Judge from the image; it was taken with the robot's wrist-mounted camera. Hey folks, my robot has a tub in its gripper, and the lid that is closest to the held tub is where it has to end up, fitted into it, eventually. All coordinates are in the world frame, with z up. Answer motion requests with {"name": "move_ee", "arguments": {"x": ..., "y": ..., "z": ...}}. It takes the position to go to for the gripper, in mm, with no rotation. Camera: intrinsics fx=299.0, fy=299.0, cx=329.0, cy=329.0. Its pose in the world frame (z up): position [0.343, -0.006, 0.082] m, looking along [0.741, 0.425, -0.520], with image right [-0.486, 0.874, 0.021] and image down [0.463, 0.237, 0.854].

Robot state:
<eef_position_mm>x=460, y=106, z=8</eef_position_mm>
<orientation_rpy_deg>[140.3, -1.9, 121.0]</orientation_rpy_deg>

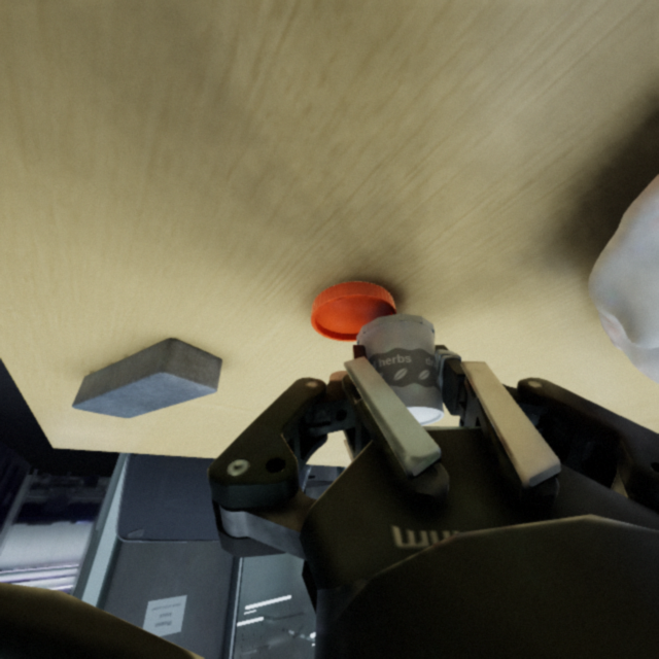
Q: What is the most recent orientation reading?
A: [140.3, -1.9, 121.0]
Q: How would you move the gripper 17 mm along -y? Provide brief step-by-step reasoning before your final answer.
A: Now at x=460, y=106, z=8
Move by x=0, y=-17, z=0
x: 460 + 0 = 460
y: 106 - 17 = 89
z: 8 + 0 = 8
Final answer: {"name": "move_ee", "arguments": {"x": 460, "y": 89, "z": 8}}
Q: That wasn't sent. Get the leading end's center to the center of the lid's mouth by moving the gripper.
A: {"name": "move_ee", "arguments": {"x": 469, "y": 83, "z": -1}}
